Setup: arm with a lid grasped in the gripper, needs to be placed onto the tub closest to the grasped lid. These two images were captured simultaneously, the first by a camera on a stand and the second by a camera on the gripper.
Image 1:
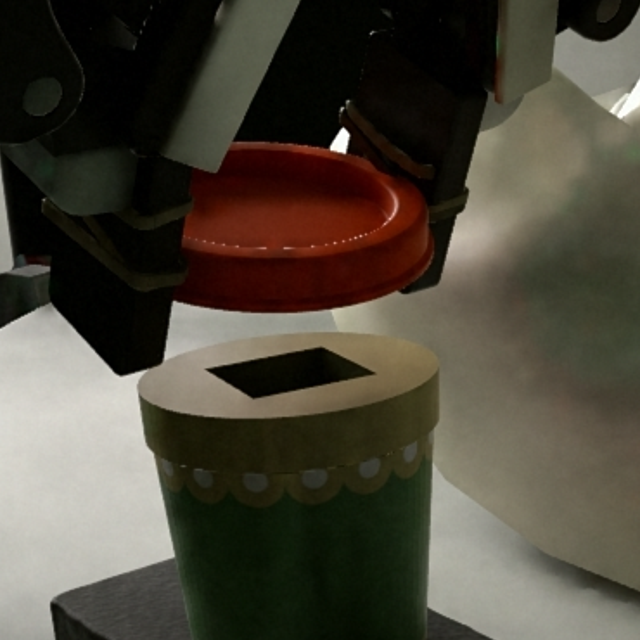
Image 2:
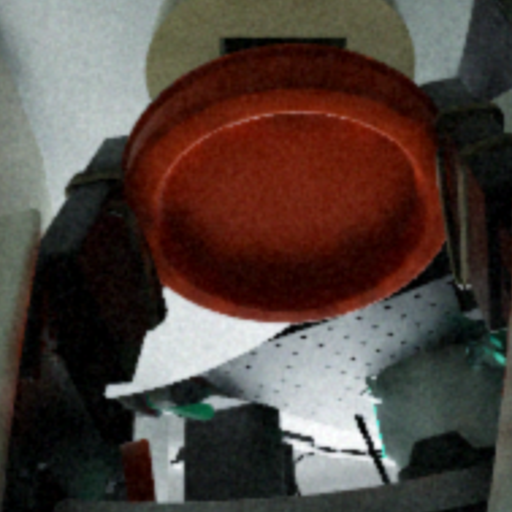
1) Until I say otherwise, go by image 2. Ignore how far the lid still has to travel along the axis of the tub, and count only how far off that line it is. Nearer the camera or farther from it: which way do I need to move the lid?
Nearer the camera.
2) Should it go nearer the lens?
Yes
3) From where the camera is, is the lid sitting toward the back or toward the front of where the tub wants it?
back
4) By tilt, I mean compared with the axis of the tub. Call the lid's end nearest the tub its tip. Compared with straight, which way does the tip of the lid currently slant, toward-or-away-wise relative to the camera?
Away from the camera
